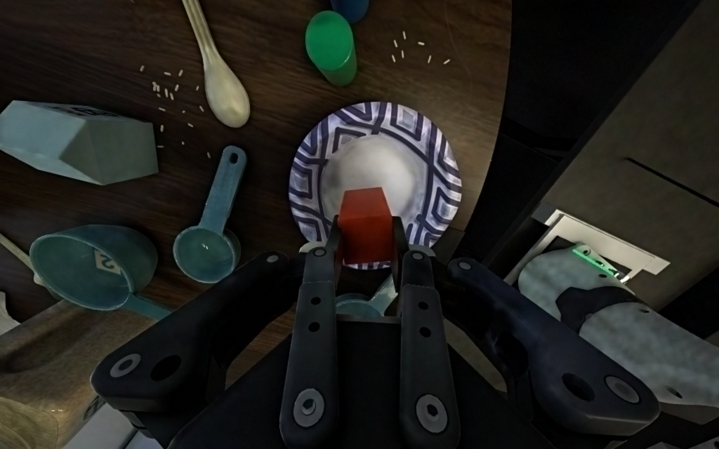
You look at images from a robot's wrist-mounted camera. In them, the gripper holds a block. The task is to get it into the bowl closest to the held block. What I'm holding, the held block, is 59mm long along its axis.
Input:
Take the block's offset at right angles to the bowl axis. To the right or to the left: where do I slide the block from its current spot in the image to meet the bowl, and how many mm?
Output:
To the right, 7 mm
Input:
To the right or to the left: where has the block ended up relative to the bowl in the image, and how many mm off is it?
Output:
To the left, 7 mm
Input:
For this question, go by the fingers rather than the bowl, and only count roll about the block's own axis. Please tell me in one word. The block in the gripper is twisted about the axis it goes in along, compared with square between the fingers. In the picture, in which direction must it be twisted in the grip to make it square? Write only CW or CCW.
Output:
CW
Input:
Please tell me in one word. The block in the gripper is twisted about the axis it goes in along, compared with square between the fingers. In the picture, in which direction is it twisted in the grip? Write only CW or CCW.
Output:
CCW
